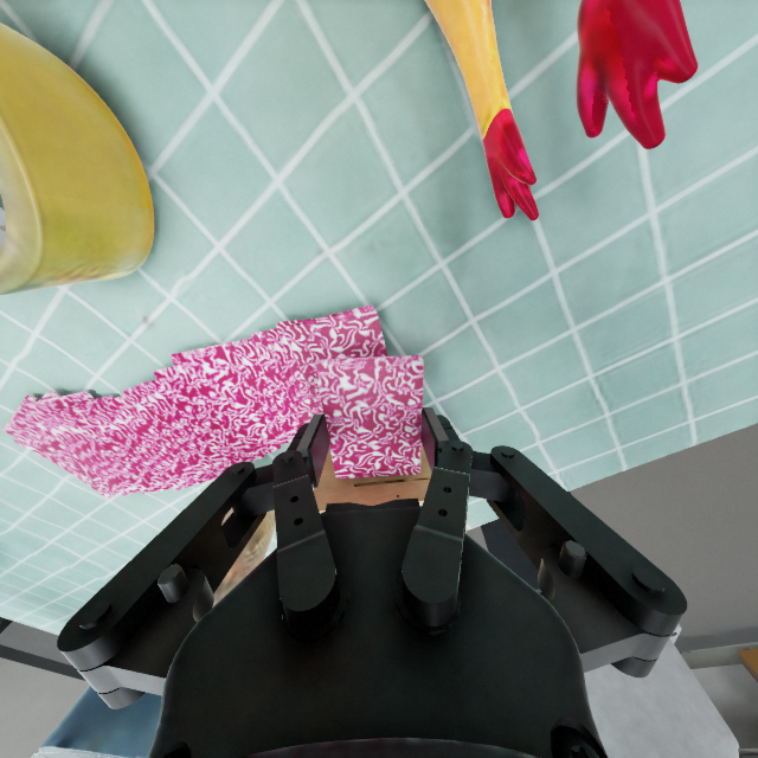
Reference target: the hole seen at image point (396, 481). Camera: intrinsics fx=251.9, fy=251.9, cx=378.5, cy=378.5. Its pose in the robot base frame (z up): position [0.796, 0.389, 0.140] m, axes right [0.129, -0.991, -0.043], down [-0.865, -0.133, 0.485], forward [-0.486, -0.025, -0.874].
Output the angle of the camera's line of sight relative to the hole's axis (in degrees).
39 deg
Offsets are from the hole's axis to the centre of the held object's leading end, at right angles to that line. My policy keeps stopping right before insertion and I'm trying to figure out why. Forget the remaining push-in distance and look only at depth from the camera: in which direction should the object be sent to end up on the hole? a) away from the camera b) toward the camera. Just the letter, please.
b
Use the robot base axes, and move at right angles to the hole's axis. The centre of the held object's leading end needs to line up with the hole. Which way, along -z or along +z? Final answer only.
+z
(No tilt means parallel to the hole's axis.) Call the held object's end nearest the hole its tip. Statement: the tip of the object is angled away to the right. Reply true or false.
false
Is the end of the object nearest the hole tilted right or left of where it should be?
left
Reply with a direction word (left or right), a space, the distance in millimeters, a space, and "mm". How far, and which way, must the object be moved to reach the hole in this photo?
right 11.5 mm
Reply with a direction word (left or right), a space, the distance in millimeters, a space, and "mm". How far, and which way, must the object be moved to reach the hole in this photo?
right 11.5 mm
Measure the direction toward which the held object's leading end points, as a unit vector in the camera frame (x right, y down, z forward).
[0.06, 0.88, 0.47]
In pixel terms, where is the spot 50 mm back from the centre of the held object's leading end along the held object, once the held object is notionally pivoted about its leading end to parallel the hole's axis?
[366, 416]
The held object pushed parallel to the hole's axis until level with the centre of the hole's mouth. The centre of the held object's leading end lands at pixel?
[378, 479]
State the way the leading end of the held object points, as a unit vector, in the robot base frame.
[-0.98, -0.19, 0.02]
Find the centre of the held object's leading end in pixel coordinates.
[378, 476]
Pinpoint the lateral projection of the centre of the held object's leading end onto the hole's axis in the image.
[395, 477]
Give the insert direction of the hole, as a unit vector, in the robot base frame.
[-0.97, -0.25, 0.00]
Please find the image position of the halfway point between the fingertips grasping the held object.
[374, 426]
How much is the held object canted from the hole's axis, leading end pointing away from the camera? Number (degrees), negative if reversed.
0
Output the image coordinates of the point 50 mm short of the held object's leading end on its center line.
[373, 415]
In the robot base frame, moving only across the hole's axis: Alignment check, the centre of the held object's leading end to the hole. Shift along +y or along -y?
-y
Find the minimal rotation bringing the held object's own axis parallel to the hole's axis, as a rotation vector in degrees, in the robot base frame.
[0, -1, 4]
